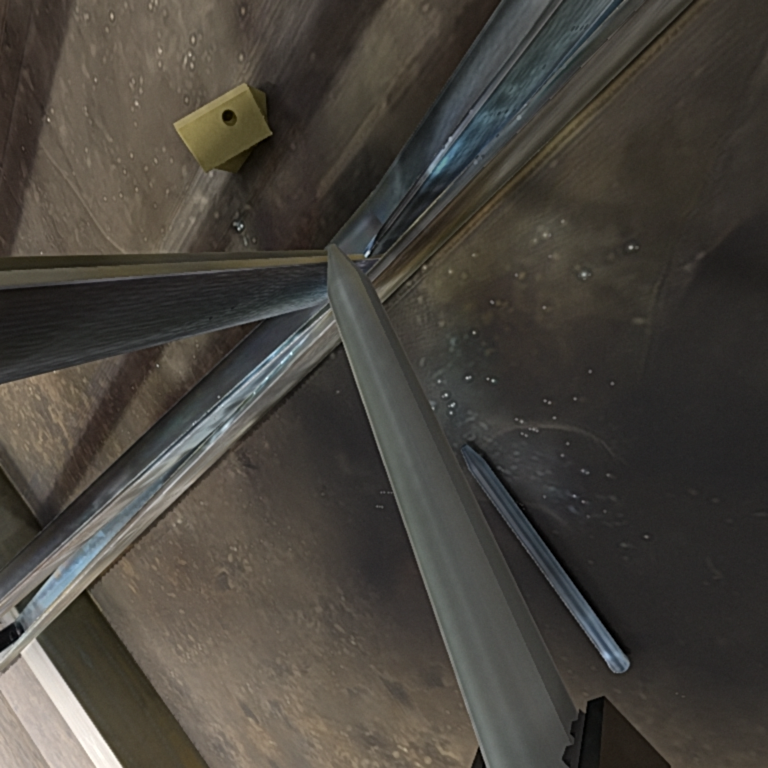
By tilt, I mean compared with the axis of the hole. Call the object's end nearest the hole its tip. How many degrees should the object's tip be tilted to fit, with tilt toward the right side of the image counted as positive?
-9°
